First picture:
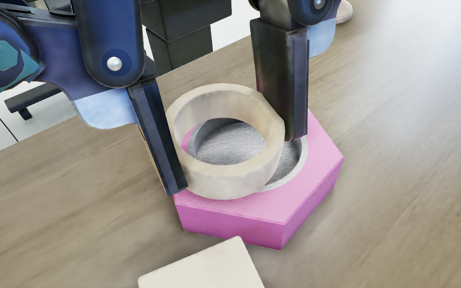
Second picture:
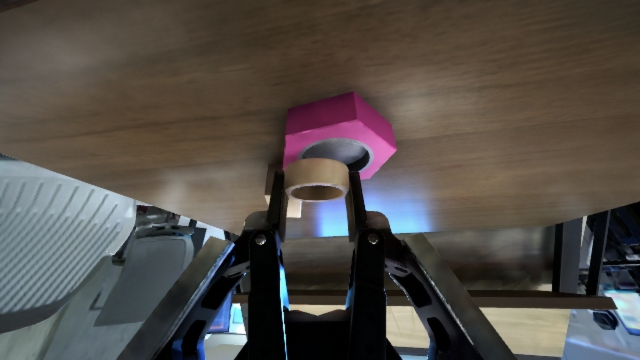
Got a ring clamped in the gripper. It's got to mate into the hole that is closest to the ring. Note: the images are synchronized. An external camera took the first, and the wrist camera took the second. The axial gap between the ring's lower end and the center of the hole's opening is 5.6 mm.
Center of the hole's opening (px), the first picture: (247, 142)
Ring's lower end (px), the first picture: (223, 150)
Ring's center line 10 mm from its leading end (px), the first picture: (223, 133)
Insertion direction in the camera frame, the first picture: [0.05, 0.68, 0.73]
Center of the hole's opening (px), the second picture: (335, 161)
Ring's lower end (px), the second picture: (316, 171)
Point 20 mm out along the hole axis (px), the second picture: (336, 190)
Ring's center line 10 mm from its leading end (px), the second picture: (316, 186)
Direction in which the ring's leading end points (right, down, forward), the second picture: [-0.02, -0.94, 0.35]
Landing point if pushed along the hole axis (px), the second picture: (316, 164)
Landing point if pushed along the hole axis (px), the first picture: (224, 160)
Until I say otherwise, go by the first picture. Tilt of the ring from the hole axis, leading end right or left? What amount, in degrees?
3.2 deg left
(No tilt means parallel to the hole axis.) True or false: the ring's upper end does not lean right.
false
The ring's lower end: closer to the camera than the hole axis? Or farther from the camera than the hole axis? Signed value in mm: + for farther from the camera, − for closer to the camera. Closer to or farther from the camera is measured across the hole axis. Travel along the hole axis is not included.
-8.5
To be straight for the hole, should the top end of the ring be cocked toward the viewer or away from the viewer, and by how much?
Away from the viewer, 5.1°
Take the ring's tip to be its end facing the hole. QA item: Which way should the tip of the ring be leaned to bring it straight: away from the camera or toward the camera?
The tip should be leaned 5.1° toward the camera.
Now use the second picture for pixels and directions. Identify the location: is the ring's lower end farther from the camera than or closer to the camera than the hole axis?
Farther
